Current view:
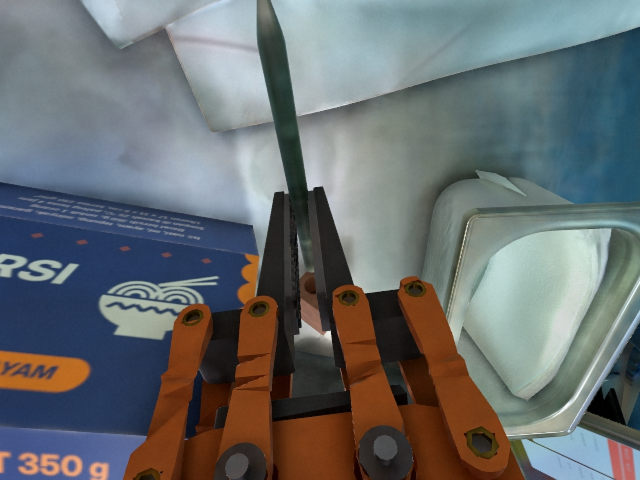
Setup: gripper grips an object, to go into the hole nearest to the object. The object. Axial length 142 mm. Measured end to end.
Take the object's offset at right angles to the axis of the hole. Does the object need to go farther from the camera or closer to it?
Farther from the camera, by 7.1 mm.

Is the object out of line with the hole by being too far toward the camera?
Yes

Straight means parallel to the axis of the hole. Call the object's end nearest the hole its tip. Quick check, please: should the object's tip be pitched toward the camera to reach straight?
Yes
